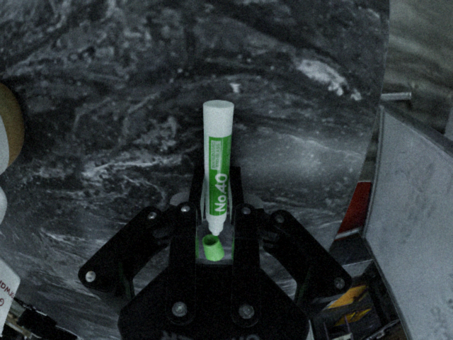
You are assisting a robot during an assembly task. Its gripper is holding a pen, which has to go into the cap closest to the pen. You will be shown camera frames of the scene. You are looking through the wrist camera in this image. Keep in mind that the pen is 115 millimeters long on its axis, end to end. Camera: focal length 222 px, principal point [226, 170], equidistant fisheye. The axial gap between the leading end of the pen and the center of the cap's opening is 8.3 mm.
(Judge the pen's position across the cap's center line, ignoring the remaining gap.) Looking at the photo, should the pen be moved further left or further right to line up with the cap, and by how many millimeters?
Further left, 5 mm

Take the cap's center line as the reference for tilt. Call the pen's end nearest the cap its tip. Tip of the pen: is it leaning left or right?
Left.

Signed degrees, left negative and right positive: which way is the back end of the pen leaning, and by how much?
+11°

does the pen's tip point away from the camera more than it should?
yes

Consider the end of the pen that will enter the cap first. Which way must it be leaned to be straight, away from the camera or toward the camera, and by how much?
Toward the camera, 4°

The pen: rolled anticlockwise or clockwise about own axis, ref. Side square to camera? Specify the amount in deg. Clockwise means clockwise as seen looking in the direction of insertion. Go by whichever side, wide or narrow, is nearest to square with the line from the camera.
Hard to tell from this view: somewhere between 37° clockwise and 4° anticlockwise. I'd look again from closer, or from another side.

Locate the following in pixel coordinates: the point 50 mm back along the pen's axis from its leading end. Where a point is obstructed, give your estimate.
[216, 192]

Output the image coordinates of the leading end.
[215, 237]

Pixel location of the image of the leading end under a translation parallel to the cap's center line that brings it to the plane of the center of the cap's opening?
[217, 243]

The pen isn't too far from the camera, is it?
No, it isn't.

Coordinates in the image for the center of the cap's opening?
[210, 239]
